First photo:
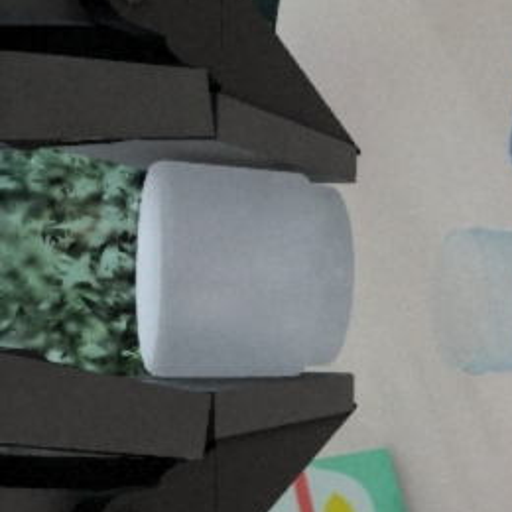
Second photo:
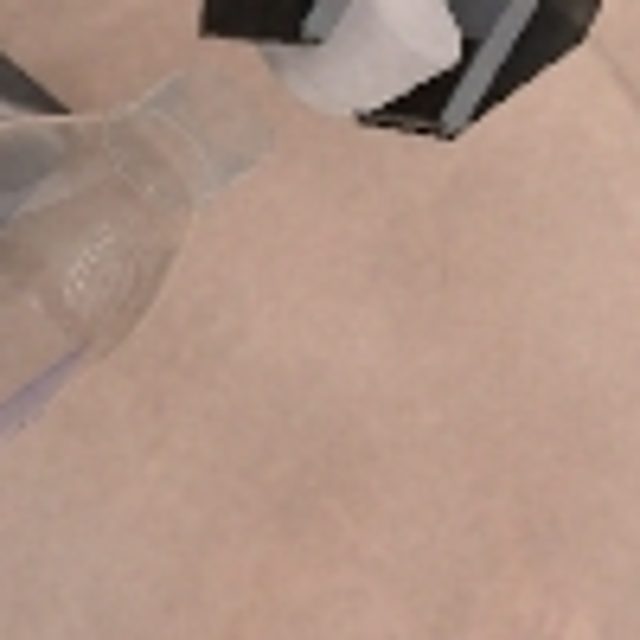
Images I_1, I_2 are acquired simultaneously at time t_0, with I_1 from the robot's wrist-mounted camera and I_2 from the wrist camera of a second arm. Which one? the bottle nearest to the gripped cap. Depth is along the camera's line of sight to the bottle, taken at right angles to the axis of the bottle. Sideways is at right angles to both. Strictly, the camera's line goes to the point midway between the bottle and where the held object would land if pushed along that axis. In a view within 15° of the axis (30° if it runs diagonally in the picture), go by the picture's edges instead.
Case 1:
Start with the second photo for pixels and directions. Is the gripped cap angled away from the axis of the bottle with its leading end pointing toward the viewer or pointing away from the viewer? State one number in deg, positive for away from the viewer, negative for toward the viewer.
0
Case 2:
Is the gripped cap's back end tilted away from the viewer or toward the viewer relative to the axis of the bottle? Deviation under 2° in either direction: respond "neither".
neither
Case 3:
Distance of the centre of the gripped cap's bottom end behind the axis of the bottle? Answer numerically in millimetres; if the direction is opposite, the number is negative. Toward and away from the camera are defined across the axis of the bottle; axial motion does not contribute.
-3.6
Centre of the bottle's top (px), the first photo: (468, 300)
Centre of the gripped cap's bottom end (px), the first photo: (328, 276)
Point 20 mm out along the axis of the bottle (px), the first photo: (349, 297)
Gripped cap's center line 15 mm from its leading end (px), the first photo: (222, 271)
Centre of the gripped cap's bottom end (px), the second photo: (302, 59)
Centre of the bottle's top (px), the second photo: (221, 117)
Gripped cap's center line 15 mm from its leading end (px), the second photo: (366, 20)
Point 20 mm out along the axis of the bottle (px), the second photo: (301, 67)
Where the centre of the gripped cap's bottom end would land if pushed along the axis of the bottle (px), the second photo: (210, 117)
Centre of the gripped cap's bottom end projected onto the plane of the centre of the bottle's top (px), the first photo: (464, 281)
